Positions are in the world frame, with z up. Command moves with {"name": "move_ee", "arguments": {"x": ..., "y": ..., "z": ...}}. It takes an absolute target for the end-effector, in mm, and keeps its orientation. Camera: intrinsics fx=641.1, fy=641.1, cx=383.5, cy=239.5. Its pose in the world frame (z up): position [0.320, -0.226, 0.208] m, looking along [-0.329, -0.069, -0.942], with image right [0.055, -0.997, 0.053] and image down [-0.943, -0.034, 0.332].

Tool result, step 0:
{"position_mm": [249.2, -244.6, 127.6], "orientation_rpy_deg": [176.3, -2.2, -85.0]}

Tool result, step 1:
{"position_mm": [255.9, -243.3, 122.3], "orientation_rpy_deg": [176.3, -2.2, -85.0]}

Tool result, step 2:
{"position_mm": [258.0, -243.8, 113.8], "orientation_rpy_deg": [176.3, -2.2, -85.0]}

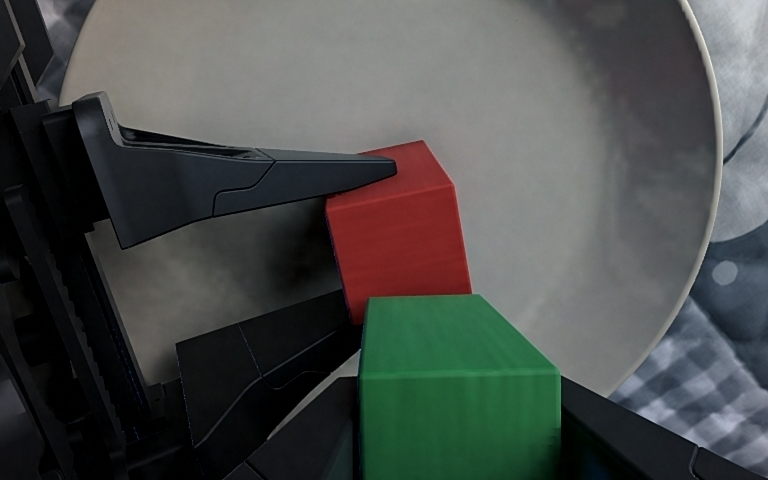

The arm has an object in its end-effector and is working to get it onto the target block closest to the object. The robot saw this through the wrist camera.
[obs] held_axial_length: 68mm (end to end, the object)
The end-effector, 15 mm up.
{"name": "move_ee", "arguments": {"x": 258.0, "y": -243.8, "z": 128.8}}
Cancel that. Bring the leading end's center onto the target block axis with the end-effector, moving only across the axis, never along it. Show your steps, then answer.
Now at [258.0, -243.8, 113.8]
Move by [20.3, 6.4, 0.0]
x: 258.0 + 20.3 = 278.3
y: -243.8 + 6.4 = -237.4
z: 113.8 + 0.0 = 113.8
Final answer: {"name": "move_ee", "arguments": {"x": 278.3, "y": -237.4, "z": 113.8}}
